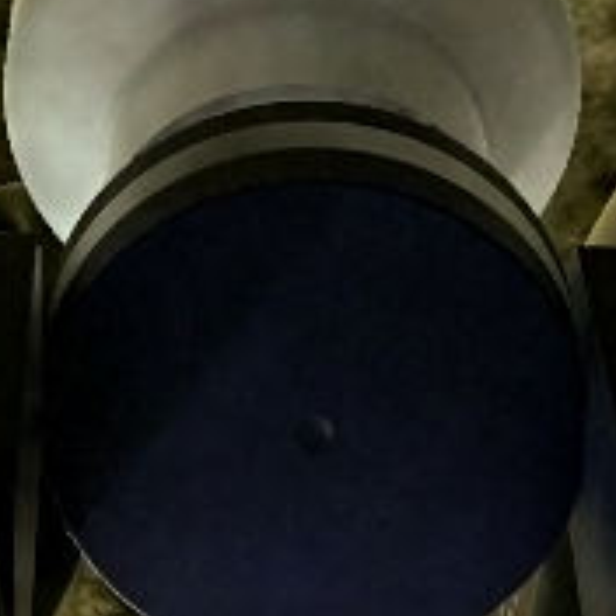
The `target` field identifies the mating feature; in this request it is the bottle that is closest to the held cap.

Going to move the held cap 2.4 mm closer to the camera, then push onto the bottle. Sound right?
Not yet. Swing the held cap's back end 12° farther from the camera, pivoting on its leading end. Then make that move, and slide it straight on.

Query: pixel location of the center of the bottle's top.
x=299, y=252

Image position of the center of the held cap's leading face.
x=307, y=343

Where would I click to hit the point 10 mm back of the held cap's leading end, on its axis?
x=312, y=409

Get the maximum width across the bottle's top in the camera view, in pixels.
406 px

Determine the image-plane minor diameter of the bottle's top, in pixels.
324 px

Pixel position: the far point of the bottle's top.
x=308, y=409

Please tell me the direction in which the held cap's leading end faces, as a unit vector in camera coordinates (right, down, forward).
[0.04, -0.28, 0.96]

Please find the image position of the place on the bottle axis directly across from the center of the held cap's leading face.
x=303, y=318

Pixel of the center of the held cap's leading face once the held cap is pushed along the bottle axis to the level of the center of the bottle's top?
x=303, y=276
